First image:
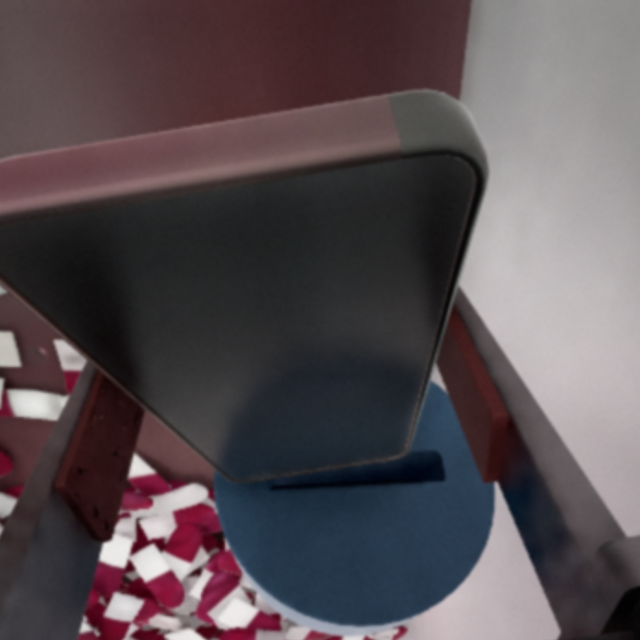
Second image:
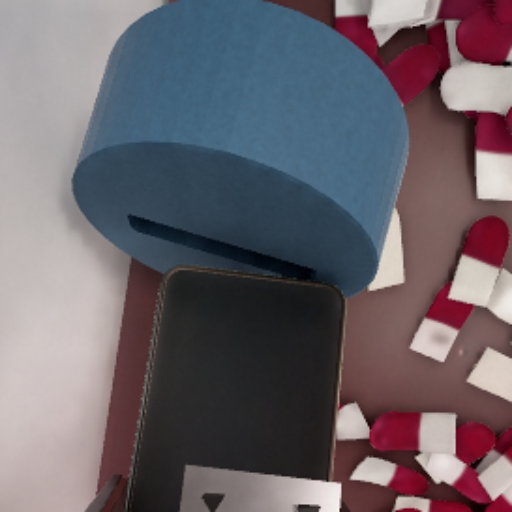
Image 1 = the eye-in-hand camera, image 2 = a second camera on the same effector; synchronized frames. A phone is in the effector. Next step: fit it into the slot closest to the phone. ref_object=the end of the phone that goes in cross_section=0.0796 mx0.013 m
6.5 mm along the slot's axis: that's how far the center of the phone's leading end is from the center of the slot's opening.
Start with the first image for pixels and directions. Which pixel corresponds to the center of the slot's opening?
(355, 469)
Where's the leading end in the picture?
(318, 458)
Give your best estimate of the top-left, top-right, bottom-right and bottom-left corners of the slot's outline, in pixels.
(264, 458), (440, 450), (446, 481), (264, 490)
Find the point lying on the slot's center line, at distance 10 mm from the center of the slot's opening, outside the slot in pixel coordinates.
(357, 461)
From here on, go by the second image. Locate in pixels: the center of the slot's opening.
(222, 249)
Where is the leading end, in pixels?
(254, 278)
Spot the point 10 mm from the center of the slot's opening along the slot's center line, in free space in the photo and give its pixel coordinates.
(215, 271)
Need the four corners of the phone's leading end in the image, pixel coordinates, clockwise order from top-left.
(175, 261), (338, 282), (329, 294), (176, 274)
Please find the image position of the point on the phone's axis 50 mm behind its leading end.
(240, 389)
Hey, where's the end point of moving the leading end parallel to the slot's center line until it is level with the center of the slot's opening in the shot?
(258, 263)
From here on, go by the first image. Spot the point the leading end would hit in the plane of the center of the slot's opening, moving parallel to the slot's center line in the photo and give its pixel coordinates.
(317, 464)
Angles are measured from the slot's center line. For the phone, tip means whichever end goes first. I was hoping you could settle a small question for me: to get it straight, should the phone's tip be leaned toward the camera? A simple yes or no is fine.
Yes
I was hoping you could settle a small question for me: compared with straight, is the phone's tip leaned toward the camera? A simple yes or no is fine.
No
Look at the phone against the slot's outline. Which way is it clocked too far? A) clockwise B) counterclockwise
B
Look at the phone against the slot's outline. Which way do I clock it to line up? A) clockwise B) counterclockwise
A
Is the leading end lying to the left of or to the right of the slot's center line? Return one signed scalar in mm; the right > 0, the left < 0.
-17
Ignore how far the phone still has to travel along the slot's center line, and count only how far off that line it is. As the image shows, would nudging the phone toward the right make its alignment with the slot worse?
No
